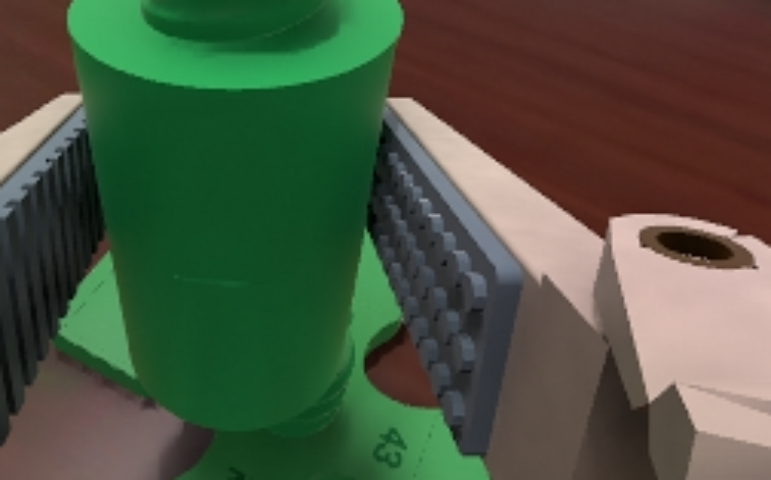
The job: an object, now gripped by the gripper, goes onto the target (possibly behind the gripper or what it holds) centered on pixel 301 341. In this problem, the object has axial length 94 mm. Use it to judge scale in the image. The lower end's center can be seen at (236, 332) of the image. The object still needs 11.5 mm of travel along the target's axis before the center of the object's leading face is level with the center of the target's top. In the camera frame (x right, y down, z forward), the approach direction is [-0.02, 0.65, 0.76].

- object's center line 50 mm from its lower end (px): (235, 117)
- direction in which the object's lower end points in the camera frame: [0.00, 0.75, 0.66]
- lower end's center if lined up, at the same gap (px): (306, 313)
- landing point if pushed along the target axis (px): (235, 359)
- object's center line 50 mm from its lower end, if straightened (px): (241, 151)
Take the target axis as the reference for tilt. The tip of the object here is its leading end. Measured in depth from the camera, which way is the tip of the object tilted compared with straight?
Toward the camera
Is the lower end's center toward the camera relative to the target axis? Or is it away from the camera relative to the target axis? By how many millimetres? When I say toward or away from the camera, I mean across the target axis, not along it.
toward, 6.4 mm
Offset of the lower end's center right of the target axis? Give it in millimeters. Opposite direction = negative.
-13.4
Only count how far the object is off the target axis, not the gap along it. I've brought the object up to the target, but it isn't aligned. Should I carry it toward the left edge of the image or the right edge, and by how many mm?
The right edge, 13.4 mm
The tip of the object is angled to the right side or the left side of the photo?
It is angled to the right side.
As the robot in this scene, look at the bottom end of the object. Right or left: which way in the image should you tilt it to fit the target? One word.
left
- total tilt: 9°
